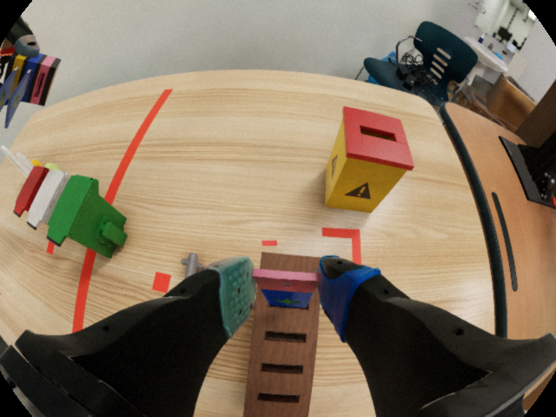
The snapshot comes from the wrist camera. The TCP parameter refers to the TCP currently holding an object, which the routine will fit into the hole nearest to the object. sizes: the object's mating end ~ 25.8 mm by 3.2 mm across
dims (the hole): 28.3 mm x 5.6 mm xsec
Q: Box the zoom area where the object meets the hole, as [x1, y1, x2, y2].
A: [230, 240, 330, 340]
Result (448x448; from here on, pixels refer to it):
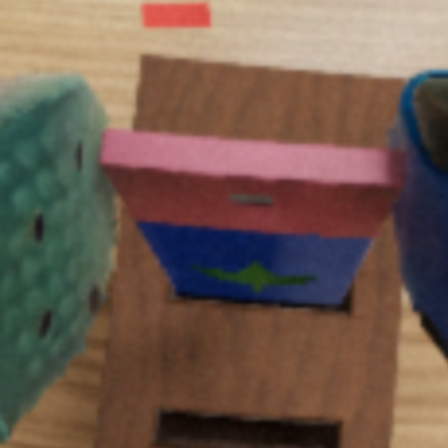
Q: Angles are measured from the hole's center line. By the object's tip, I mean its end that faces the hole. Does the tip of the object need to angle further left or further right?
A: Further left
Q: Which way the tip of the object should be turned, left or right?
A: It should be turned to the left.
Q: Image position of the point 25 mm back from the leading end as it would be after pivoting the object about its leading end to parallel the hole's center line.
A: [272, 285]
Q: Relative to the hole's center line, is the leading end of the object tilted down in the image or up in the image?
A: Down
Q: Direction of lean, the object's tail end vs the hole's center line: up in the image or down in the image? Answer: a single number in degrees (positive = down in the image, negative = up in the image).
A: -7
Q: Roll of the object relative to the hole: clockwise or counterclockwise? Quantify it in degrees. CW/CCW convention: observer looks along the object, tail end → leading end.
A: 0°
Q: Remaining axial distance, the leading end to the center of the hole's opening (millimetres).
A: Hard to tell from nearly end-on: about 0 to 17 mm. A side view would help.
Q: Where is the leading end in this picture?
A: [258, 290]
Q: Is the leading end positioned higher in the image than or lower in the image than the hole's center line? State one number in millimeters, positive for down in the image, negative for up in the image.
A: 0
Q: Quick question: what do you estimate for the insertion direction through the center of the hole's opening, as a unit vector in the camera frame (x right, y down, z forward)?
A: [-0.03, 0.44, 0.90]
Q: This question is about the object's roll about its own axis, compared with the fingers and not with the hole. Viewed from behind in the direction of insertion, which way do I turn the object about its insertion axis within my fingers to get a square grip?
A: Anticlockwise
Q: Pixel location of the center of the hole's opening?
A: [260, 288]
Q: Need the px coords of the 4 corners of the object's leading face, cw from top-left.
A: [177, 273], [342, 285], [340, 305], [175, 292]
